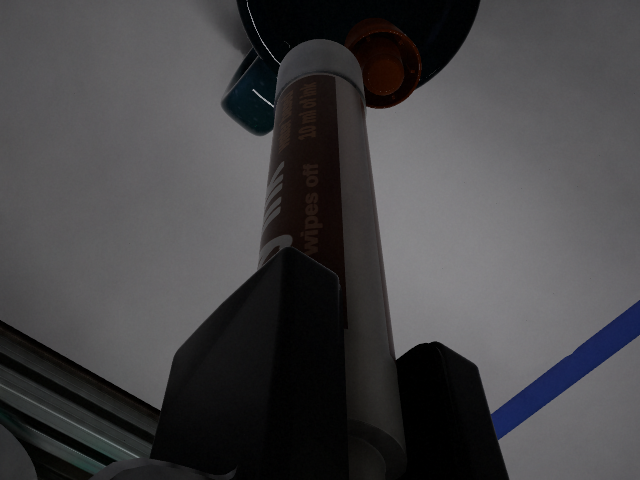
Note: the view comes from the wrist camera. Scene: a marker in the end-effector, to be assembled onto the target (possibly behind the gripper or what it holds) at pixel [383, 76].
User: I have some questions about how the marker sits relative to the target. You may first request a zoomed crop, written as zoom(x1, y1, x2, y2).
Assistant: zoom(220, 0, 490, 270)
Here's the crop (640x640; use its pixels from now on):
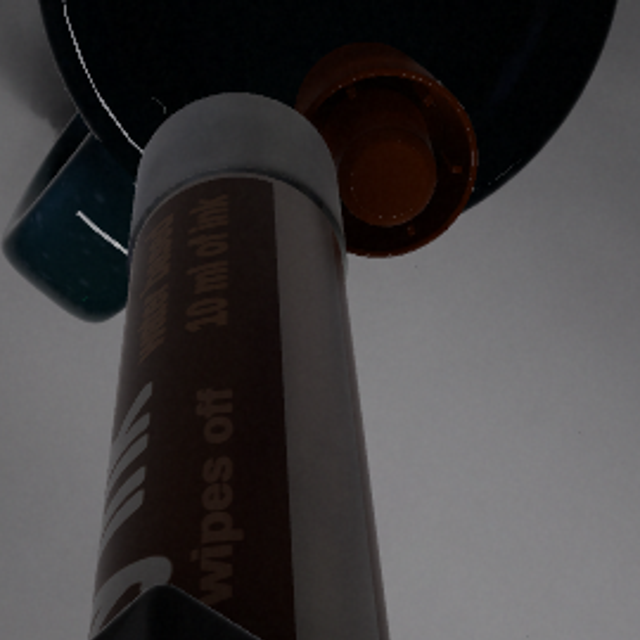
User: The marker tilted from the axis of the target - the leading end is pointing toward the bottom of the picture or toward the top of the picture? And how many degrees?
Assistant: up, 9.3°
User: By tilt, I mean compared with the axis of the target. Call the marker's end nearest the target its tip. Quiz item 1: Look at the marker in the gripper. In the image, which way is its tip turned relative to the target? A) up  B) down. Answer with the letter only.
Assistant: A
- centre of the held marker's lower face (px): [236, 189]
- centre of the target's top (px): [388, 180]
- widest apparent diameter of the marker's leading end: 200 px
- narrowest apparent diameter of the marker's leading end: 188 px
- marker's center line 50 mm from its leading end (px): [238, 516]
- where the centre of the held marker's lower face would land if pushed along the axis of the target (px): [236, 179]
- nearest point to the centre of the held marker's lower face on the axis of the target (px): [391, 190]
